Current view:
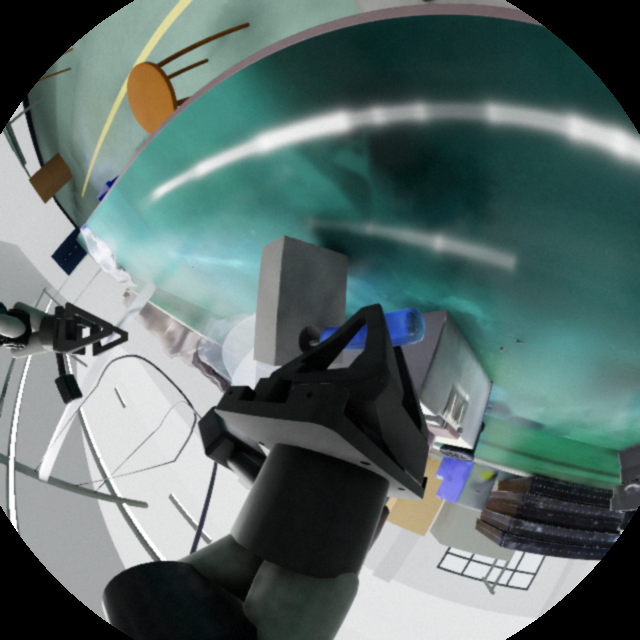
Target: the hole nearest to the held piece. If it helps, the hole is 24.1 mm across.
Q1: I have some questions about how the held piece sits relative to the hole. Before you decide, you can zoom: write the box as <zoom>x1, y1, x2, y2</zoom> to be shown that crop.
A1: <zoom>240, 290, 370, 420</zoom>
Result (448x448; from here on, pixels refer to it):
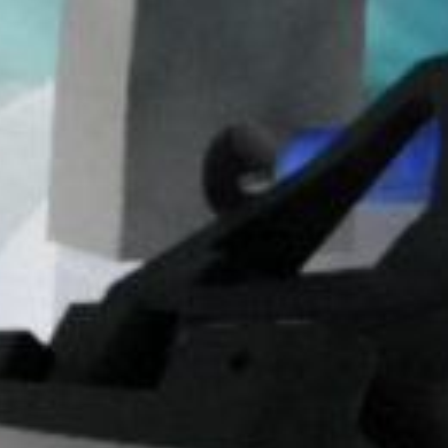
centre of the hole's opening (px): [245, 174]
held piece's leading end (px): [244, 183]
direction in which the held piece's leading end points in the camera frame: [-0.76, 0.18, 0.63]
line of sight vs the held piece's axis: 48°
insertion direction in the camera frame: [-0.63, 0.01, 0.78]
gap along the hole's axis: 2.5 mm
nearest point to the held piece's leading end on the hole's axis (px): [252, 175]
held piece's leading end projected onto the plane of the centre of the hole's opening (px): [238, 183]
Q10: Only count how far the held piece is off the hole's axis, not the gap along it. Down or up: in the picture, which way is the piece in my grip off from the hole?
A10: down
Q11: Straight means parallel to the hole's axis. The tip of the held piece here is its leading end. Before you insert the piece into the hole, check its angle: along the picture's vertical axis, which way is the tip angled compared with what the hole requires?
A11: Down
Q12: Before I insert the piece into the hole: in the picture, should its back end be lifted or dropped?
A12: Dropped
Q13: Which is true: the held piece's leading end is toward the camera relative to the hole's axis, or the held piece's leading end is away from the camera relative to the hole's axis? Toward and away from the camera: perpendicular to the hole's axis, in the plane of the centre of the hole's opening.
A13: toward
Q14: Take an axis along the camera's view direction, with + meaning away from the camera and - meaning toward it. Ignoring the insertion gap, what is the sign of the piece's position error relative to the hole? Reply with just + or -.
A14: -
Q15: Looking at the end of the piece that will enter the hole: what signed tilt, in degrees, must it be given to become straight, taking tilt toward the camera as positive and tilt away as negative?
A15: -10°
